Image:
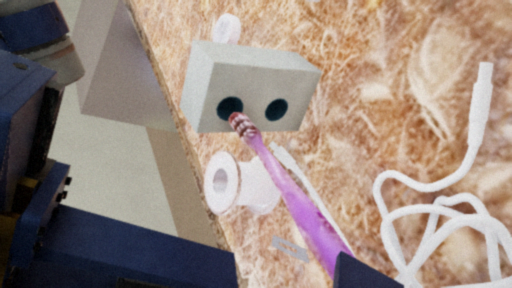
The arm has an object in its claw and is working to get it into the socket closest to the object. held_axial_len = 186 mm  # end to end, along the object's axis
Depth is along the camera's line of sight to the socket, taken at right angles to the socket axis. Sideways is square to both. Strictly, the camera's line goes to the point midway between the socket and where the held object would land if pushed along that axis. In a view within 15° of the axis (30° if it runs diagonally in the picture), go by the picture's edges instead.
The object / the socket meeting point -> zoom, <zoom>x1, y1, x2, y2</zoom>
<zoom>190, 70, 290, 170</zoom>
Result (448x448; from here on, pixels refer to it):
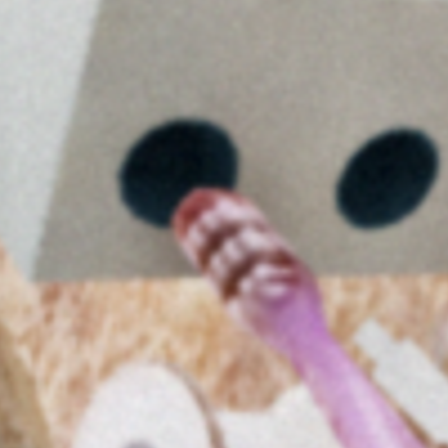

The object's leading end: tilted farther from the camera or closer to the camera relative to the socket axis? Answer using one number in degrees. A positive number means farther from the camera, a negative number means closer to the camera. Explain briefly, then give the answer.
Leading end at [204, 206]
50 mm back along its center line: [345, 401]
If it were straight, that would be at [365, 404]
The difference has a component of 14.8 px closer to the camera
At about 4.92 px/mm, that's 14.8 / 4.92 = 3.0 mm
Its tail end leans asin(3.0 / 50) = 3° that way, so its leading end points farther from the camera
Answer: 3

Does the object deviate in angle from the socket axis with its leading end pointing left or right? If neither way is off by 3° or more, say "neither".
neither

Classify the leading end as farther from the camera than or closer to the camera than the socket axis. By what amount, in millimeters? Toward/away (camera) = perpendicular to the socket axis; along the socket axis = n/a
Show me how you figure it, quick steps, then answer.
Leading end at [204, 206], socket at [180, 175]
Gap along the axis ≈ 3.5 mm
Pushed straight in, it lands at [195, 194]
Its miss has a component of 24.2 px farther from the camera
Scale that way ≈ 5.02 px/mm
Offset = 24.2 / 5.02 = 4.8 mm
Answer: Farther, 4.8 mm

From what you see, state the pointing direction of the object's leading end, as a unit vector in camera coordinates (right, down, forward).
[-0.40, -0.56, 0.72]

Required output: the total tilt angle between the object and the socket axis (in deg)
4°
